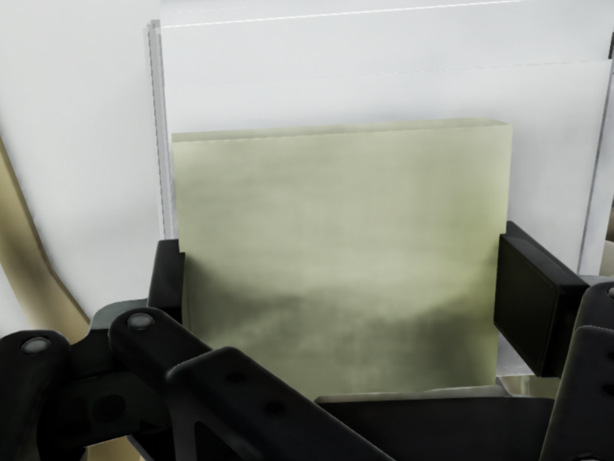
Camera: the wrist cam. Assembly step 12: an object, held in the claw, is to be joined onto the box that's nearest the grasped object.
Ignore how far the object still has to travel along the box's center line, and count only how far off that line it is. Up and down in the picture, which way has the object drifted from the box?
Down
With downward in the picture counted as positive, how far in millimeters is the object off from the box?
+13 mm
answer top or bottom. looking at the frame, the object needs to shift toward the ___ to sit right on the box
top
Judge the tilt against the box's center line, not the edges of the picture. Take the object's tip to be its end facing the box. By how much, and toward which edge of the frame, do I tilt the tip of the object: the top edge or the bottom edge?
6° toward the top edge
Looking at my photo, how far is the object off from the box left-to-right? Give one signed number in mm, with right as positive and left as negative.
-16 mm
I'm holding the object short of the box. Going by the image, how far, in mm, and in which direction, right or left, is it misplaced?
16 mm, left
